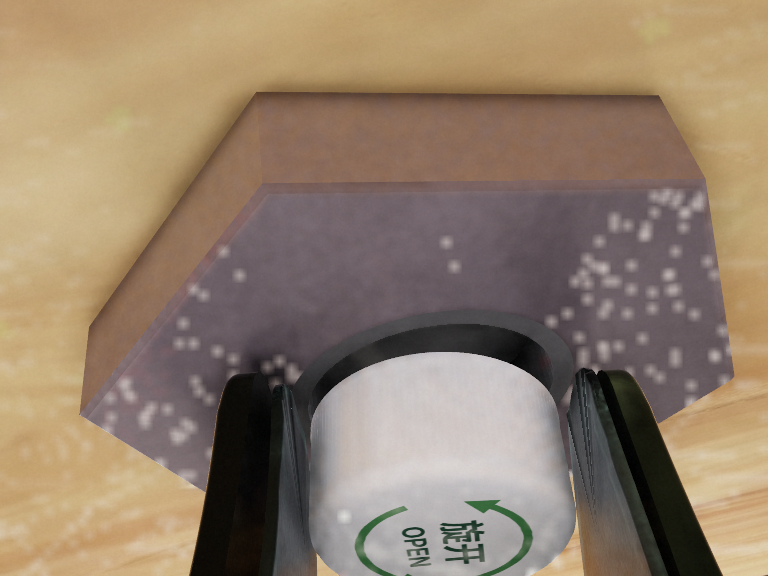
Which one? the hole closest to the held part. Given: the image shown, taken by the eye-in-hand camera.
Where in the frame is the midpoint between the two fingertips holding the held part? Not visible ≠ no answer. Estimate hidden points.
(437, 465)
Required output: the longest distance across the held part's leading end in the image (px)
247 px
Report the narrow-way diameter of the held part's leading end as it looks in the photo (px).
143 px
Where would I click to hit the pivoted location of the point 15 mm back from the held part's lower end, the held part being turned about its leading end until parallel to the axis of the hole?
(457, 548)
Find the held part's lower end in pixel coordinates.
(434, 430)
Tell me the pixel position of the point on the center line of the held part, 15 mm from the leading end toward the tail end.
(443, 543)
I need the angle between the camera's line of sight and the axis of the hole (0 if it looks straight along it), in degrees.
60°
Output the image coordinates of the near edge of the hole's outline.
(418, 328)
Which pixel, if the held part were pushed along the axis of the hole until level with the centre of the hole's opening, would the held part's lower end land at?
(427, 398)
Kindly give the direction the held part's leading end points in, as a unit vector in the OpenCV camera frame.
[-0.03, -0.71, 0.70]
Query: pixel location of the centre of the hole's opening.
(431, 398)
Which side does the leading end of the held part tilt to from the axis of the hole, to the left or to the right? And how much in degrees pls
right, 6°
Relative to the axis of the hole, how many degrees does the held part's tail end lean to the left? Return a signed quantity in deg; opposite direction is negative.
6
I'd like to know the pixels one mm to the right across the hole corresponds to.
7.8
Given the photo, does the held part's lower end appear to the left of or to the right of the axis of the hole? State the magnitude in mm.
left, 0.5 mm
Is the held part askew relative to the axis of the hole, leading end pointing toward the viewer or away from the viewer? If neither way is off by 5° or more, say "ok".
away
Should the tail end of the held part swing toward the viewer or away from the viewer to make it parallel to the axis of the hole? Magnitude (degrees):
away, 7°
